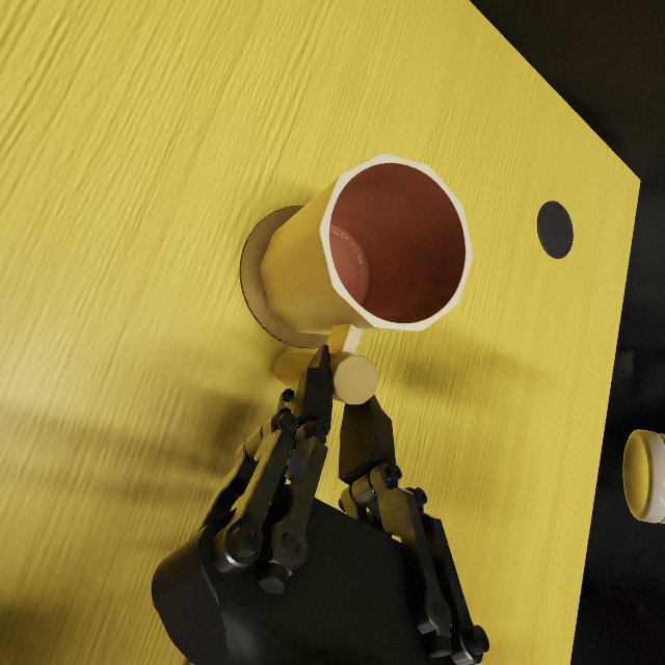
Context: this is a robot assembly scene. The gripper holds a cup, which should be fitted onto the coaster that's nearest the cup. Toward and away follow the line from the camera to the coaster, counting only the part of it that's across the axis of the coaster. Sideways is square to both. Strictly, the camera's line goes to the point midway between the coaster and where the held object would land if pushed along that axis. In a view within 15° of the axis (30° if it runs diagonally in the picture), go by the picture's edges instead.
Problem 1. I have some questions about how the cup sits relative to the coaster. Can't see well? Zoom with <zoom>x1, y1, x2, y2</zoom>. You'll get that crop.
<zoom>160, 90, 520, 450</zoom>
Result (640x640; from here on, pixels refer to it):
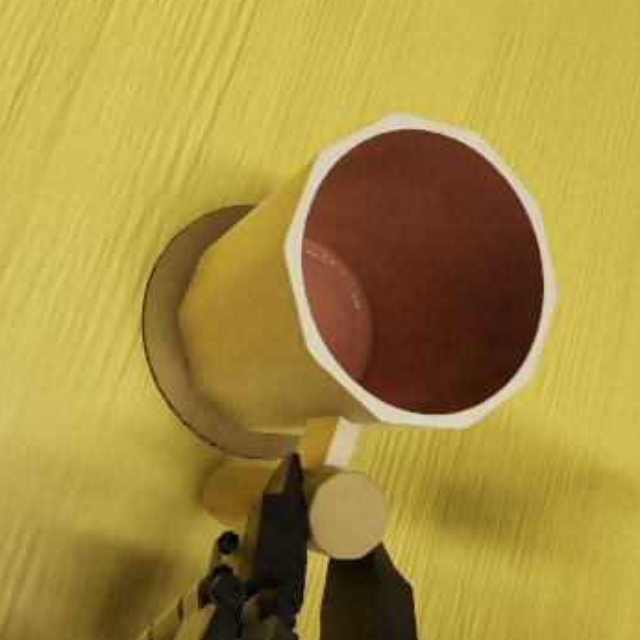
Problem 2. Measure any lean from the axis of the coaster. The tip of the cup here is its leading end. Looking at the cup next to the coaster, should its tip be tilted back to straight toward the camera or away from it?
Its tip should be tilted back toward the camera.
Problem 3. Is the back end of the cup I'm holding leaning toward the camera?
Yes.
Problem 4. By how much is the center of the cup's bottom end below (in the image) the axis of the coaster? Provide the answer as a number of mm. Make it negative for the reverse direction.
+1.3
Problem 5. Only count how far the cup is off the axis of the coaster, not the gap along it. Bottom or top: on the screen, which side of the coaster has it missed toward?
bottom
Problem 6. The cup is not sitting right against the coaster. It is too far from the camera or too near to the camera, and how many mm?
Too far from the camera, by 1.8 mm.
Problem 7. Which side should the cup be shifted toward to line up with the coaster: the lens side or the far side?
the lens side
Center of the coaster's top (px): (269, 331)
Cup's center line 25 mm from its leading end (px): (309, 320)
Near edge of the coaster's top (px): (152, 373)
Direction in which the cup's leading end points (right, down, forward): [-0.40, 0.02, 0.91]
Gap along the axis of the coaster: 8.1 mm
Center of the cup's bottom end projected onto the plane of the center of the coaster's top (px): (273, 333)
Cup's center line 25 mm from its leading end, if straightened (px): (315, 318)
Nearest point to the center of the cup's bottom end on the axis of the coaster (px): (278, 328)
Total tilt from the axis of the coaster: 6°
